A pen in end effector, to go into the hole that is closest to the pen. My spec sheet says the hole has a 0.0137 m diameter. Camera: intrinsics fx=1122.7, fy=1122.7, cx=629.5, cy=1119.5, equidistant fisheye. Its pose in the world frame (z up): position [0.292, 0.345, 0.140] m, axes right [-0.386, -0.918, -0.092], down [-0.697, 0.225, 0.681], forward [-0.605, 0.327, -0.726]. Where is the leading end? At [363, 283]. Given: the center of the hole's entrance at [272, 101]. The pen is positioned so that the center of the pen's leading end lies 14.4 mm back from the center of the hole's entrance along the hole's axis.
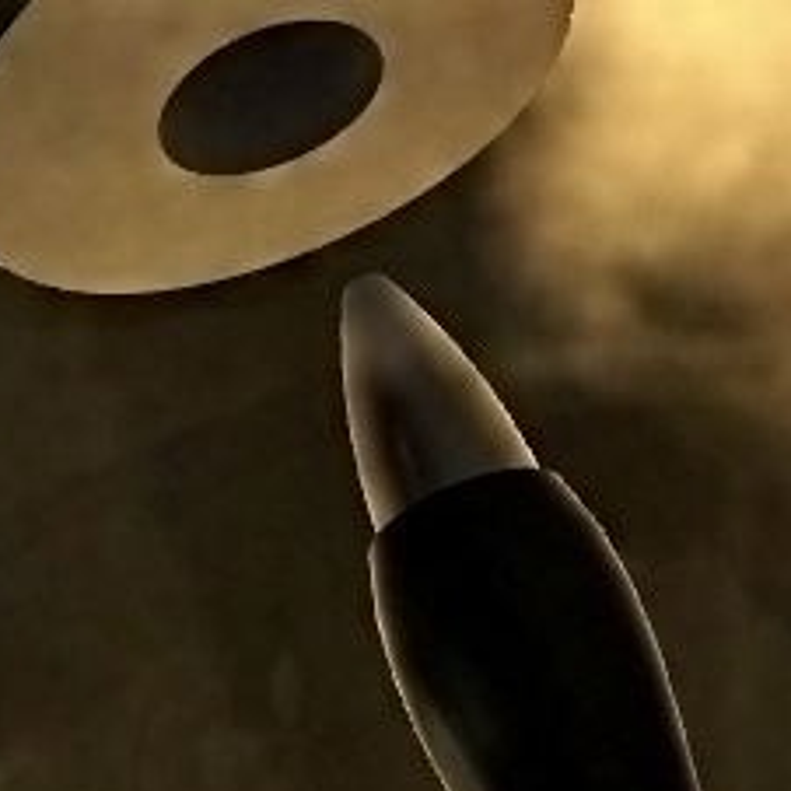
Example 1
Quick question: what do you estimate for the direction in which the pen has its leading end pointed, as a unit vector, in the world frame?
[0.89, 0.07, -0.44]
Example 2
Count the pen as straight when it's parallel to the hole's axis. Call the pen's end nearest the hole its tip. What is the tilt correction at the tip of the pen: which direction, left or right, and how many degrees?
Left, 2°
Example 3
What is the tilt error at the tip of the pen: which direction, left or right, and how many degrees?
Right, 2°
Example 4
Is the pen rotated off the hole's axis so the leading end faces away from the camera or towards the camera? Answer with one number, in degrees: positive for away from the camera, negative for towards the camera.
3
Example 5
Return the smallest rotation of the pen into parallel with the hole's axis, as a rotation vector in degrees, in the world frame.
[1, -4, 1]
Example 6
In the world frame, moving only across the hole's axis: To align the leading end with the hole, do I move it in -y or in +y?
-y
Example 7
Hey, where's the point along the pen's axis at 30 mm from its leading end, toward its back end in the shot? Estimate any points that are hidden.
[558, 746]
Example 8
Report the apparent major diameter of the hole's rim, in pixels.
239 px
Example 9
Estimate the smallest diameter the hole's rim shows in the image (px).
133 px
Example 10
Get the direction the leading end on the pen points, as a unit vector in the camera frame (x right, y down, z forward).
[-0.37, -0.91, -0.20]
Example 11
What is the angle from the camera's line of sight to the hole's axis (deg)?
49°
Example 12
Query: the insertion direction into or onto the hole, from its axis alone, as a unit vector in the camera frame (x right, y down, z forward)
[-0.40, -0.88, -0.25]
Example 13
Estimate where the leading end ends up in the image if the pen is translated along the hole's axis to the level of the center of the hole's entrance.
[281, 120]
